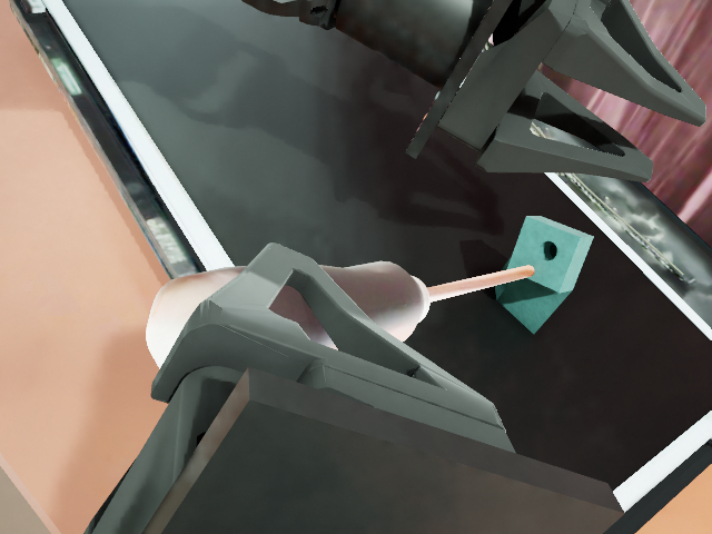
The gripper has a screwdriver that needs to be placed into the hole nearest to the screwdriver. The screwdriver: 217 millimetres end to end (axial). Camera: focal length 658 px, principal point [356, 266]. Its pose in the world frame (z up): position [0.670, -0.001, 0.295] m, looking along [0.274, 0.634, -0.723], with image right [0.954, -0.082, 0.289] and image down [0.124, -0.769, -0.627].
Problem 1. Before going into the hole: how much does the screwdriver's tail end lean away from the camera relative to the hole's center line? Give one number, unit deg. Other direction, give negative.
-1

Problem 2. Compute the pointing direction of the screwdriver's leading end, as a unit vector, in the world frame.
[0.79, 0.50, -0.35]
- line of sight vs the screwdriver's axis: 24 degrees
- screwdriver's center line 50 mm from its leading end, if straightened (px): [481, 278]
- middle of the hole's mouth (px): [548, 250]
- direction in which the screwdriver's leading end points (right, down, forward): [0.61, -0.06, 0.79]

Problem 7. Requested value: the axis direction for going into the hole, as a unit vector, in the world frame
[0.80, 0.49, -0.34]

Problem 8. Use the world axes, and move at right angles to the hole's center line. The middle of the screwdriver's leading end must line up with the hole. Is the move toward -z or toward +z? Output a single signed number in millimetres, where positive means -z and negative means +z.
-12

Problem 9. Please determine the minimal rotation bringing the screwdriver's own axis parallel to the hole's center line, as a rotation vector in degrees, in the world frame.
[0, -1, -1]
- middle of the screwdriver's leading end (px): [528, 270]
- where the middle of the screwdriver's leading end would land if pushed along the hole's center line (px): [533, 270]

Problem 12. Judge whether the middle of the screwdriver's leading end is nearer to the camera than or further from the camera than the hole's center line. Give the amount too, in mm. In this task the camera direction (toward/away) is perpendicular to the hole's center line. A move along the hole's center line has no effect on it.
further, 9 mm
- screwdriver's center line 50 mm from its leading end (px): [482, 278]
